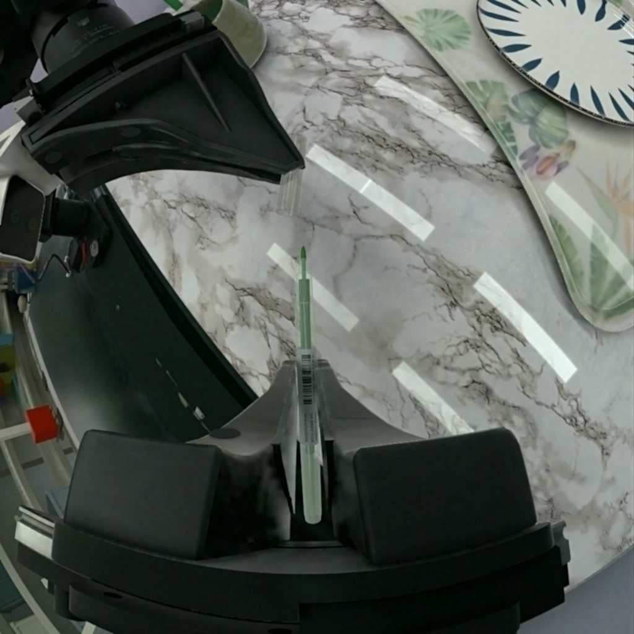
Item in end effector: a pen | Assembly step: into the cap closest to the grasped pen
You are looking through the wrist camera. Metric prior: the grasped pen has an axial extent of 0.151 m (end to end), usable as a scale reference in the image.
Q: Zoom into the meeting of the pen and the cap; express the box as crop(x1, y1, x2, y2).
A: crop(220, 180, 350, 310)
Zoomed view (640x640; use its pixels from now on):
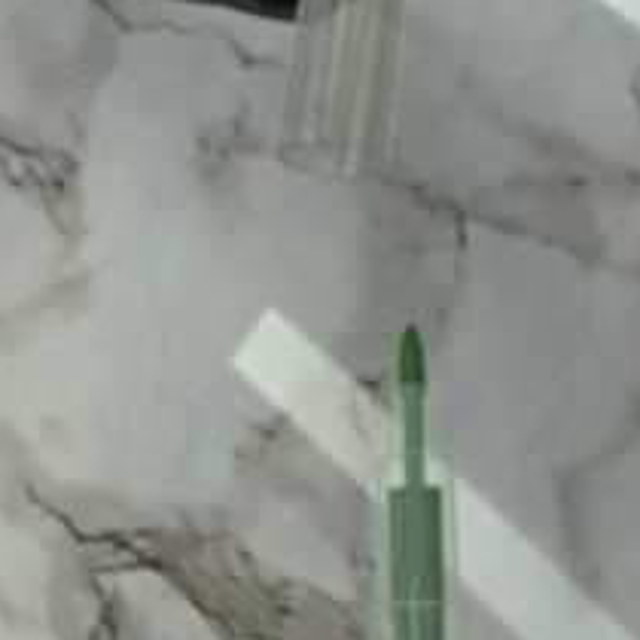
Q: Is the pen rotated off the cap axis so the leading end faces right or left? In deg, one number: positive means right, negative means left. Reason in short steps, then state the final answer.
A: Leading end at (410, 323)
20 mm back along its center line: (416, 530)
If it were straight, that would be at (387, 528)
The difference has a component of 28.8 px right
At about 10.5 px/mm, that's 28.8 / 10.5 = 2.7 mm
Its rear end leans asin(2.7 / 20) = 8° that way, so its leading end points left
=> -8
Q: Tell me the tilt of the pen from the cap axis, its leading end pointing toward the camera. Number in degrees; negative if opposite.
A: 3
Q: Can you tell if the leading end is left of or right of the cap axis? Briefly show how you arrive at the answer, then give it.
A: Leading end at (410, 323), cap at (330, 161)
Gap along the axis ≈ 12.4 mm
Pushed straight in, it lands at (424, 201)
Its miss has a component of 98.5 px right
Scale that way ≈ 10.56 px/mm
Offset = 98.5 / 10.56 = 9.3 mm
=> Right
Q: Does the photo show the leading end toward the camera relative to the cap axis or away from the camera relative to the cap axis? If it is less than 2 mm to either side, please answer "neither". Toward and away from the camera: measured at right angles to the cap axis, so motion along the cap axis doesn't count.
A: Away
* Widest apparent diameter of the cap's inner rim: 93 px
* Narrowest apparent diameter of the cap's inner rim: 29 px
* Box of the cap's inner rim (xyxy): [284, 145, 376, 176]
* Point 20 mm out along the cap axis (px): (303, 371)
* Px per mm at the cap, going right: 10.9
